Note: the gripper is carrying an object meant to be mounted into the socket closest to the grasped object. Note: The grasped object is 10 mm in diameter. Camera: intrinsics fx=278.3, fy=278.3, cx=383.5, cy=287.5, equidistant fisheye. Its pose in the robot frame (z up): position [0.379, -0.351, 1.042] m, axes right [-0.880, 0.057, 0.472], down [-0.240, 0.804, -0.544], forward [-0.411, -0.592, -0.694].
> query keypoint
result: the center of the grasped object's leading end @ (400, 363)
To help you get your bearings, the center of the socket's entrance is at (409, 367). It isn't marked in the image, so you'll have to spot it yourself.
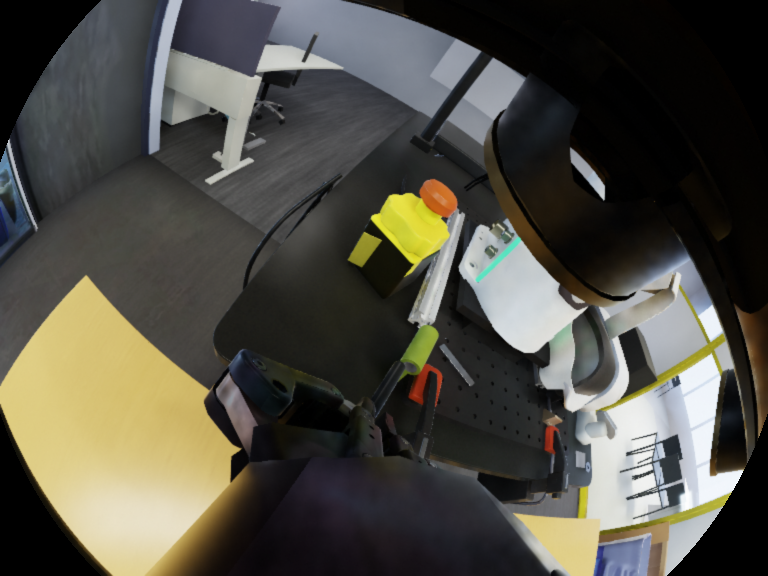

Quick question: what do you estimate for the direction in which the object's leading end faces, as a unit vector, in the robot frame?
[-0.58, -0.81, -0.03]
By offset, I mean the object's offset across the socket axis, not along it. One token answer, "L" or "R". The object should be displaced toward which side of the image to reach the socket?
R
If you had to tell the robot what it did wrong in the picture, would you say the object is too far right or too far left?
I'd say it's too far left.
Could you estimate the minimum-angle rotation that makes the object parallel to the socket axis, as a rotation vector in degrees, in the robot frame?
[-1, 1, 1]
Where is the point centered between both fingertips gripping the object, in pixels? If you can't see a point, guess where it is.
(369, 418)
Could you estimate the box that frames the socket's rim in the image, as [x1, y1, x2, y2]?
[403, 362, 416, 372]
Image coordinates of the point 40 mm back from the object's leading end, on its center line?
(376, 402)
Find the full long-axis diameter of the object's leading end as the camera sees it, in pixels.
12 px
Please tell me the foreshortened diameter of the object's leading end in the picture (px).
7 px
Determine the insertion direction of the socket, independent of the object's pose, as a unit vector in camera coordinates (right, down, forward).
[0.46, -0.52, 0.72]
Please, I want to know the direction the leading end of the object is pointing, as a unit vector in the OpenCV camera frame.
[0.45, -0.50, 0.74]
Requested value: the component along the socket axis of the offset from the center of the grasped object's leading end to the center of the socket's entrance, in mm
3 mm
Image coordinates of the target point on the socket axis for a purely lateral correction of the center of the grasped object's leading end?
(408, 369)
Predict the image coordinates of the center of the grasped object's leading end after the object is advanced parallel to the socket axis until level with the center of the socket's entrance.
(402, 361)
